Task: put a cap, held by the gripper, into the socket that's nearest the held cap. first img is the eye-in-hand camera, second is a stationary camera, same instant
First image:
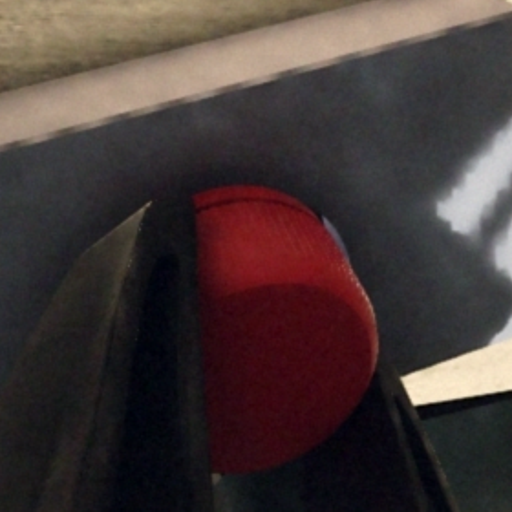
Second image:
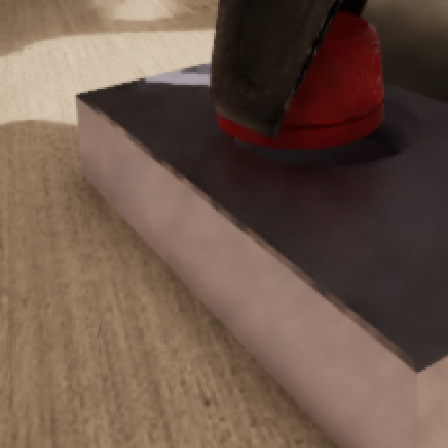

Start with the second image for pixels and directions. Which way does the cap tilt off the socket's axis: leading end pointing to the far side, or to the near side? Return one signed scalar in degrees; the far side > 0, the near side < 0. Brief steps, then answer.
If it were straight, the cap would be seen about 68° from end-on
It's seen about 68° from end-on
Its tail end leans 68 - 68 = 0°
So: 0
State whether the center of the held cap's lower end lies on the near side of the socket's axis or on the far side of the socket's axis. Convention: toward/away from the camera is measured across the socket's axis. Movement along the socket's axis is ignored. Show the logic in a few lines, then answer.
The second image: leading end at (298, 114), socket at (323, 123)
The first image: leading end at (228, 286), socket at (233, 303)
Let g be the gap along the axis, d the offset away from the second image's camera, and s the offset to the right in the second image
s ≈ -4.5 mm
In the second image it looks 1.7 mm out along the axis: 0.92 g + 0.39 d + 0.01 s = 1.7
In the first image it looks 0.1 mm across the axis (right is positive): 0.74 d - 0.68 s = 0.1
Solving: g = 3.6 mm, d = -4.0 mm
So: Near side
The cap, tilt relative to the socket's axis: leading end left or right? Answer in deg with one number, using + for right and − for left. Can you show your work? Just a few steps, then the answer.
Leading end at (298, 114)
10 mm back along its center line: (296, 62)
If it were straight, that would be at (296, 62)
The difference has a component of 0.1 px left
At about 5.46 px/mm, that's 0.1 / 5.46 = 0.0 mm
Its tail end leans asin(0.0 / 10) = 0° that way
So: 0
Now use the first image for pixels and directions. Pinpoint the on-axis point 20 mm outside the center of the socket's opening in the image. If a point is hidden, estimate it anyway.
(273, 417)
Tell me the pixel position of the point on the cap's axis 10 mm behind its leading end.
(246, 338)
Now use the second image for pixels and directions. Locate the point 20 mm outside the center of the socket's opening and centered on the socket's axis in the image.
(319, 22)
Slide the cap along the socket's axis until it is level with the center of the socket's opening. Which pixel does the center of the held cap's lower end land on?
(299, 132)
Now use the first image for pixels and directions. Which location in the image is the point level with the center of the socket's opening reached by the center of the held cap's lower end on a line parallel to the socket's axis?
(222, 270)
